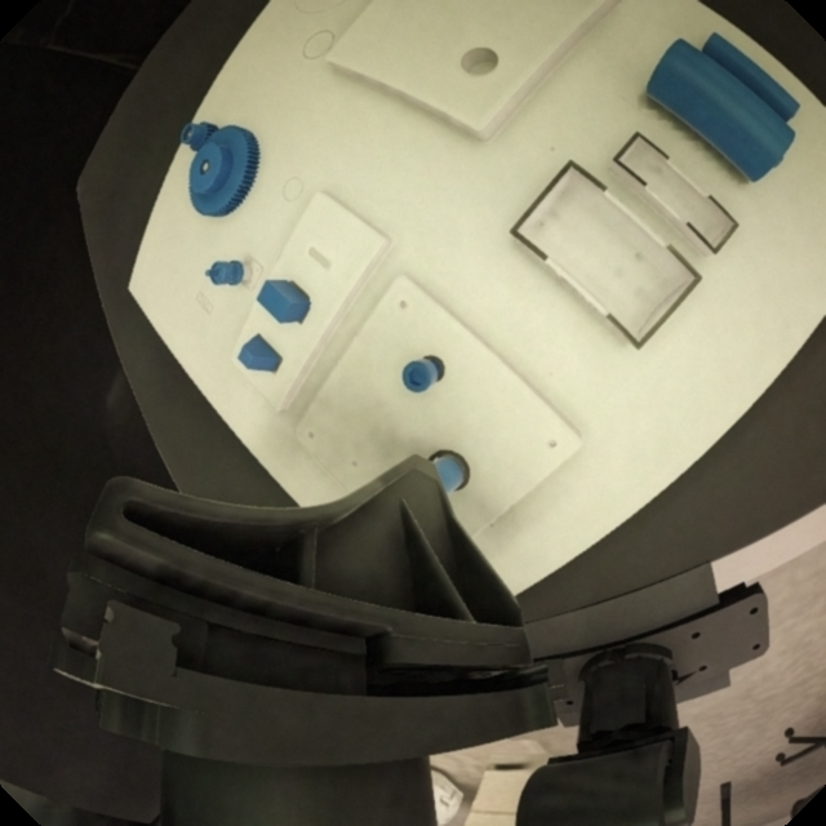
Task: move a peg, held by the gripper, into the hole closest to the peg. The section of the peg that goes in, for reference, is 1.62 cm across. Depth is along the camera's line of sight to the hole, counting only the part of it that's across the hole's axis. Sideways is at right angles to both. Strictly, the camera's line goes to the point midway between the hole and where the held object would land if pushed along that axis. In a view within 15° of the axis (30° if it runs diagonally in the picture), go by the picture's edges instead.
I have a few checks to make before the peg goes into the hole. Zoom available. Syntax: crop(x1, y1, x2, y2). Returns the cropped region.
crop(380, 390, 510, 520)
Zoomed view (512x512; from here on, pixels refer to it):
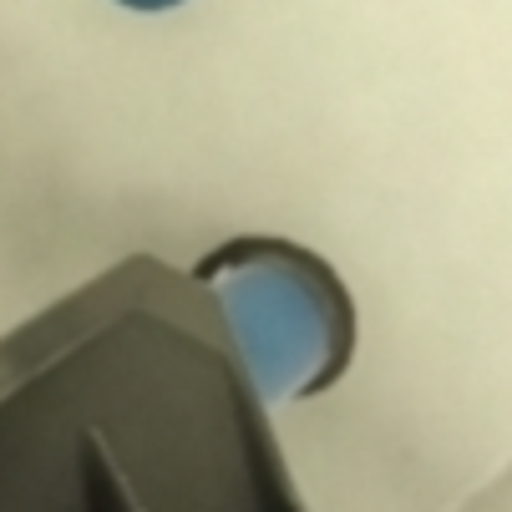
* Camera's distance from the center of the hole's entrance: 18.4 cm
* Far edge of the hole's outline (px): (234, 367)
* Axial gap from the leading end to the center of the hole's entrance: 5.3 mm
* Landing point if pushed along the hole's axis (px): (280, 310)
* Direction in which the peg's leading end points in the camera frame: [0.47, -0.13, 0.87]
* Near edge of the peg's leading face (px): (305, 279)
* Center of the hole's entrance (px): (270, 319)
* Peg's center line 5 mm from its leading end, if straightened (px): (254, 346)
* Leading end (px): (267, 328)
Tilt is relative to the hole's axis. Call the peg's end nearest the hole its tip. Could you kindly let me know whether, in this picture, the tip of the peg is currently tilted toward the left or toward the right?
The tip is tilted toward the right.
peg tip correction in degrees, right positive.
-9
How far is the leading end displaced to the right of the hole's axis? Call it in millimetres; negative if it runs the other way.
0.4
